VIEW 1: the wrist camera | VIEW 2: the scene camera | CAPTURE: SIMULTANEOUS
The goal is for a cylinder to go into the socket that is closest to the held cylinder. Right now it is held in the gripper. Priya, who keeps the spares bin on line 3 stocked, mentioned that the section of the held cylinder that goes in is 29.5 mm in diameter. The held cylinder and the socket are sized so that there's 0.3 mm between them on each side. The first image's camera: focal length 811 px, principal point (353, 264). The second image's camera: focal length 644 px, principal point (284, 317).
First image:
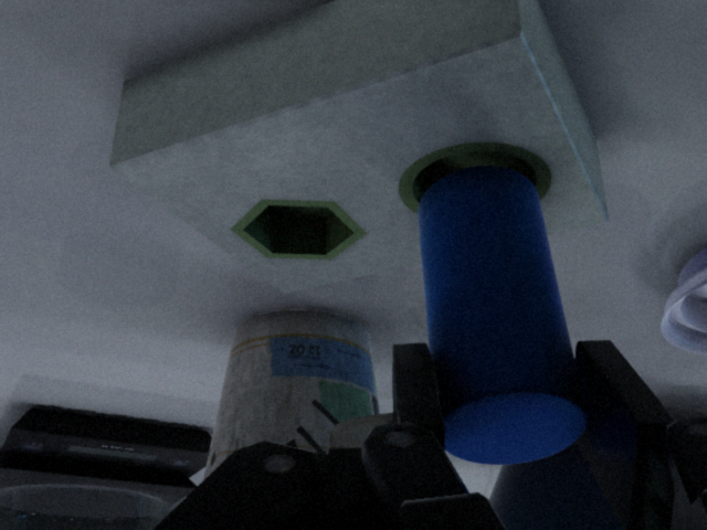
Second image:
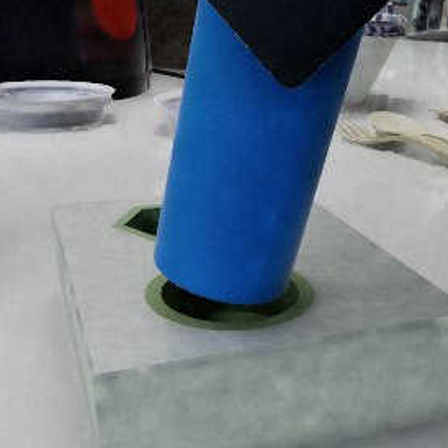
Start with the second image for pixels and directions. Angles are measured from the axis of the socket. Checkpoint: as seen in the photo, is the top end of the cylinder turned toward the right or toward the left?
right
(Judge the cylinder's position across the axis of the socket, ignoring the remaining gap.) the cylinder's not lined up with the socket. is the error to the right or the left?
to the left
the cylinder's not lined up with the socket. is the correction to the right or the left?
to the right
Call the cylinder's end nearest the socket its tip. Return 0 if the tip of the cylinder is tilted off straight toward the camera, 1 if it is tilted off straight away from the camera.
1
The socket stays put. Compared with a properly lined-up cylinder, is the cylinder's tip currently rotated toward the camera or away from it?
The tip is rotated 4° away from the camera.
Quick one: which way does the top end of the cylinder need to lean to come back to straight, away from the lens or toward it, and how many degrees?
Away from the lens, 4°
